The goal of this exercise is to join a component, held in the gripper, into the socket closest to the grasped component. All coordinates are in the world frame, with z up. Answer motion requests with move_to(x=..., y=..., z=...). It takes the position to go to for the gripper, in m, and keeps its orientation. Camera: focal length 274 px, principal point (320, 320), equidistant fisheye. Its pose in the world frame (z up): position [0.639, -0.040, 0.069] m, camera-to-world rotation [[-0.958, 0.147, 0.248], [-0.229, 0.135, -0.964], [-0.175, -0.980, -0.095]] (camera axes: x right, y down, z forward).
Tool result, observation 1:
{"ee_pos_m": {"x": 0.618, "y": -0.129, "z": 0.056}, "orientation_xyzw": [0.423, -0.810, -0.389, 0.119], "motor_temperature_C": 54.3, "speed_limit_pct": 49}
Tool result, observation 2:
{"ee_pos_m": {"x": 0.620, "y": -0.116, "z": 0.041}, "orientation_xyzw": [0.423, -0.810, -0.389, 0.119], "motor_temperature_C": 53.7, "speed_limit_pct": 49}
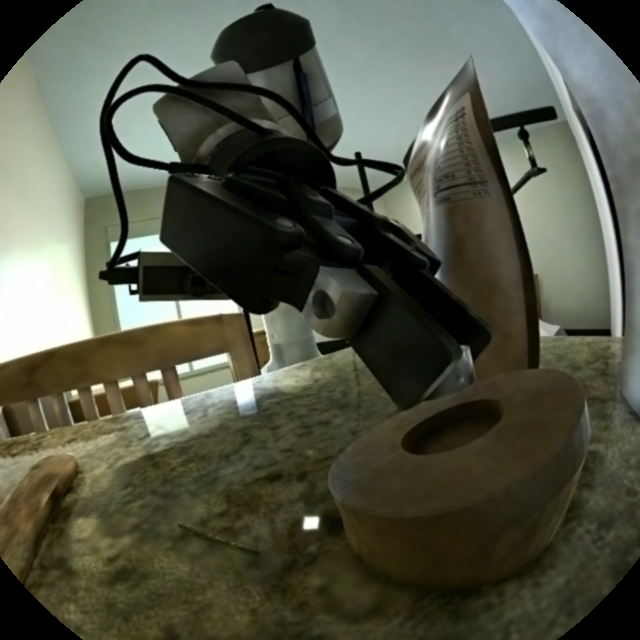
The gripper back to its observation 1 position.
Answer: move_to(x=0.618, y=-0.129, z=0.056)
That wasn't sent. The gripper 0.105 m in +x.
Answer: move_to(x=0.725, y=-0.116, z=0.041)
